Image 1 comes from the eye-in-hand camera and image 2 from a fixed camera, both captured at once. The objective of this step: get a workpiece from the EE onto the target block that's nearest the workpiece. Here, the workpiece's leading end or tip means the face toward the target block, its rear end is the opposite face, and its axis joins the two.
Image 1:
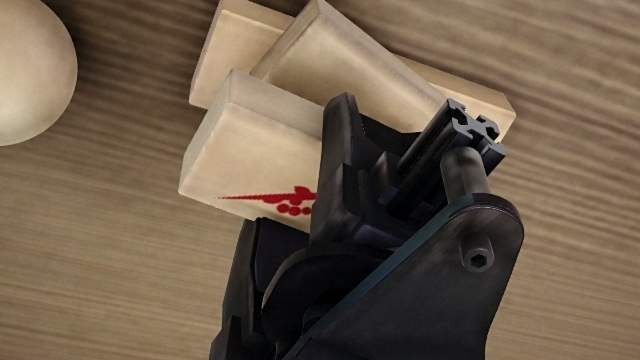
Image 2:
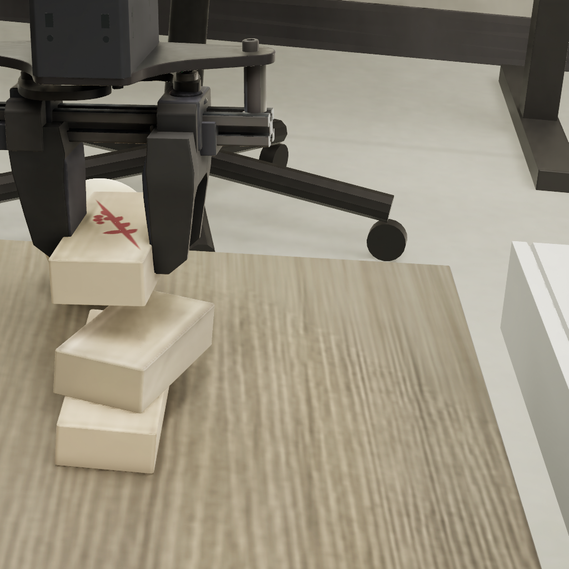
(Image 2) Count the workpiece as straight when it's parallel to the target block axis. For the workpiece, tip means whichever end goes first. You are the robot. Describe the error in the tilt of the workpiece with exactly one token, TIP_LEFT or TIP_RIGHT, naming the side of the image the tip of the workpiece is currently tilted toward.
TIP_RIGHT
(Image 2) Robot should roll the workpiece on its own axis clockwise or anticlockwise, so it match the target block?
clockwise
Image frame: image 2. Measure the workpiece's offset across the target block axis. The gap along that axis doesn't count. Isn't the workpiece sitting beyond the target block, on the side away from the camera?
Yes
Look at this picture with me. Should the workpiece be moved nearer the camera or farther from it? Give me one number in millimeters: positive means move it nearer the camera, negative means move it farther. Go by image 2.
+13.1 mm
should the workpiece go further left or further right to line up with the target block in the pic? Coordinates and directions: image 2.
further right
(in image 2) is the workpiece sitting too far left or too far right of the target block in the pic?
too far left
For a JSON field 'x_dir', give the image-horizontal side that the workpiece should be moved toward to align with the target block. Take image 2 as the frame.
right
